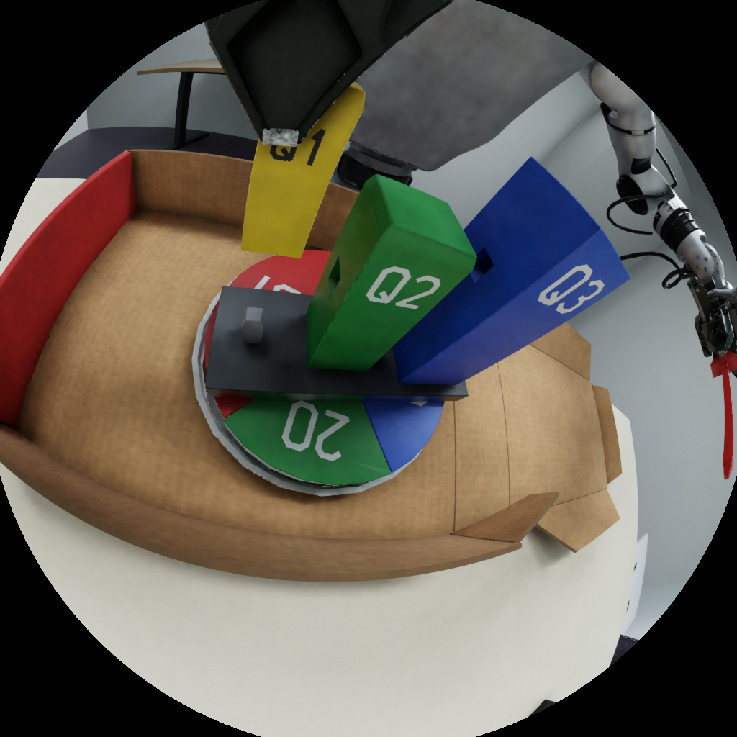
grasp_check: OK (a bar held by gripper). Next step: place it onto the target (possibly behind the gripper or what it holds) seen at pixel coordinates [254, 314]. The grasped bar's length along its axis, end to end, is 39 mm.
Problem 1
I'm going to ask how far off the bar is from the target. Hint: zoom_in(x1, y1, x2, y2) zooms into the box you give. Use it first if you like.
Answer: zoom_in(130, 100, 370, 340)
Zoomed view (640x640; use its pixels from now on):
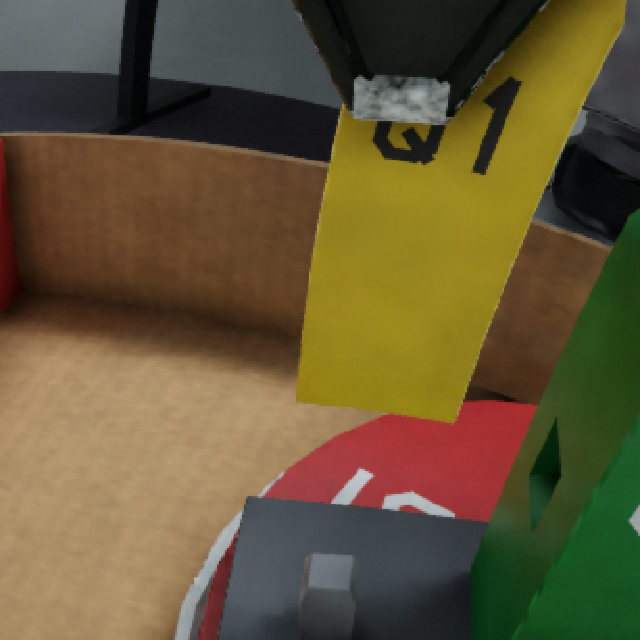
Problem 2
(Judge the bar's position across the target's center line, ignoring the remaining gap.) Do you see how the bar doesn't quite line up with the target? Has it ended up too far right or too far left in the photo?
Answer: It's ended up too far right.
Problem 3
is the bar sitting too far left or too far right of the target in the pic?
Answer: too far right
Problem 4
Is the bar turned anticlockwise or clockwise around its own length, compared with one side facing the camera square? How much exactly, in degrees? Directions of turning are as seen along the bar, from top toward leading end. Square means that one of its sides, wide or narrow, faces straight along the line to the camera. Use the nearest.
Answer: anticlockwise, 1 degree
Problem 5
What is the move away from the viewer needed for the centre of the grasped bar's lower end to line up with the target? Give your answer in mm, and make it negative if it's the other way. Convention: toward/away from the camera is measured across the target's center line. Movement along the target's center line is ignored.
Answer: -6
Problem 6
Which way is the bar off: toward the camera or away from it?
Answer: Away from the camera, 6 mm.
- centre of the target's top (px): (330, 571)
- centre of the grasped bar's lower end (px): (384, 362)
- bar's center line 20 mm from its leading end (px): (437, 168)
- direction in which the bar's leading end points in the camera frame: [-0.41, 0.38, 0.83]
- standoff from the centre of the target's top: 25 mm
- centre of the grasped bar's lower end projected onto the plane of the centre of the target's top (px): (355, 528)
